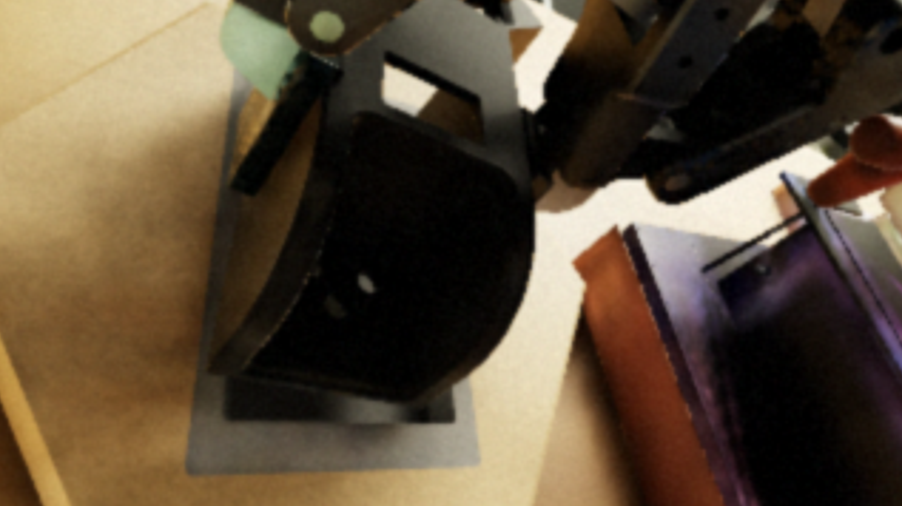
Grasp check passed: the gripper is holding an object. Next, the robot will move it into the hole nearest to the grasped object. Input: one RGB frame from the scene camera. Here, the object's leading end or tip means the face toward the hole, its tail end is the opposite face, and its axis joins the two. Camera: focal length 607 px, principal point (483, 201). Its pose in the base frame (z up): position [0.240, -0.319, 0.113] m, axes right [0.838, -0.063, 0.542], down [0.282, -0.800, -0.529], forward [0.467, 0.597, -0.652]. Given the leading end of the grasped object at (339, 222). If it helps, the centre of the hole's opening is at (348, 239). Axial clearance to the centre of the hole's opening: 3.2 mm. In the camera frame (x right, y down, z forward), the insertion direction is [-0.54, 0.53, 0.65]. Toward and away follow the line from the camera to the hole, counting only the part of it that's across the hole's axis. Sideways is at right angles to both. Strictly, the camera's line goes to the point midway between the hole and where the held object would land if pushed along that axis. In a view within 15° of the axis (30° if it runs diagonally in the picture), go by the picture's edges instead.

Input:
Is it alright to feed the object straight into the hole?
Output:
Not yet. Tilt the object's tail end 3 deg left and 3 deg towards the camera, pivoting on its leading end. Twist it 5 deg counterclockwise, as seen from its tail end. Move the object 4 mm right. Then push it straight in.
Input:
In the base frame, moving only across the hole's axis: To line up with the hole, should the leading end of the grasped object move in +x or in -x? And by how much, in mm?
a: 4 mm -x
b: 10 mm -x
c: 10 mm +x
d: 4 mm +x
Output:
d
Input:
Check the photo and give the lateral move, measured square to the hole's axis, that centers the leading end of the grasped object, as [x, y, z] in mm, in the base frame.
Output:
[3.6, -1.8, 0.0]
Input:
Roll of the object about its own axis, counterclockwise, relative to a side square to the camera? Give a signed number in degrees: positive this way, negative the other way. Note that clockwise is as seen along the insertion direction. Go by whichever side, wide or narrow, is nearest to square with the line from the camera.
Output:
29
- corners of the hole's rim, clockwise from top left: (254, 79), (423, 131), (456, 425), (222, 420)
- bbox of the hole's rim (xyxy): [222, 79, 456, 425]
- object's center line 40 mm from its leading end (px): (433, 118)
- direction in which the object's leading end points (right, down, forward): [-0.60, 0.52, 0.61]
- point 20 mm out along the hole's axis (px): (384, 194)
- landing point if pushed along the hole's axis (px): (334, 229)
